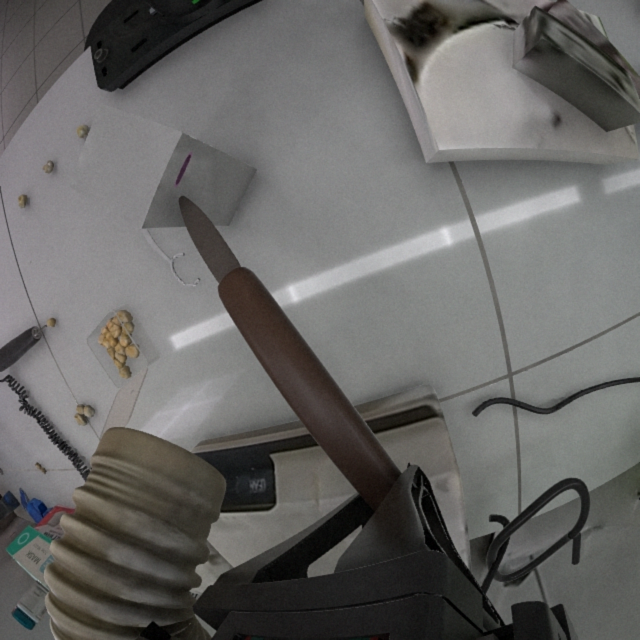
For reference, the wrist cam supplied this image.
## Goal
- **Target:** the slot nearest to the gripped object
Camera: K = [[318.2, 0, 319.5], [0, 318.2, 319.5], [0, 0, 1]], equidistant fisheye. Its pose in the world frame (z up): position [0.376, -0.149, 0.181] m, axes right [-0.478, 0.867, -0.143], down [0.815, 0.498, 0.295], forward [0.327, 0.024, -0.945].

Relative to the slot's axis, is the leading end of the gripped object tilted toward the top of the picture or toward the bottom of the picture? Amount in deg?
Up, 24 degrees
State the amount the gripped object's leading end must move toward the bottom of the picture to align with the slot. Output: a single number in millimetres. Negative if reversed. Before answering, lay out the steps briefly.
Leading end at (180, 197), slot at (183, 169)
Gap along the axis ≈ 2.6 mm
Pushed straight in, it lands at (176, 195)
Its miss has a component of 25.9 px toward the bottom of the picture
Scale that way ≈ 2.43 px/mm
Offset = 25.9 / 2.43 = 10.7 mm
So: -10.7
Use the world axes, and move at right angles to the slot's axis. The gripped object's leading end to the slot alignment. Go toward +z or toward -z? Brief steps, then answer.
Move toward the bottom of the picture ≈ -10.7 mm, along [0.99, 0.00, 0.16]
Move further from the camera ≈ -4.5 mm, along [0.16, 0.00, -0.99]
z: -10.7 × 0.16 + -4.5 × -0.99 = 2.7 mm
So: +z
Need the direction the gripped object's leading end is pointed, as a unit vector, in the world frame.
[-0.38, -0.91, -0.19]
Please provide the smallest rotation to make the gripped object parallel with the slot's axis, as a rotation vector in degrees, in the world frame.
[-11, 0, 22]
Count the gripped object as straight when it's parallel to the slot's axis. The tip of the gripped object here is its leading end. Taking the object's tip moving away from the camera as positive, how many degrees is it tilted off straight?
8°
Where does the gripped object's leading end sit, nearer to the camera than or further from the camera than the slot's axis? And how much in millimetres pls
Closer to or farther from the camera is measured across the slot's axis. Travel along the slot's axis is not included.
Further, 4.5 mm
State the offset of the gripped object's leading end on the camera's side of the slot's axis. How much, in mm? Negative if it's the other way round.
-4.5
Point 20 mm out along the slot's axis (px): (221, 187)
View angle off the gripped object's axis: 55 degrees
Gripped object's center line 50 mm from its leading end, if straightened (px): (281, 251)
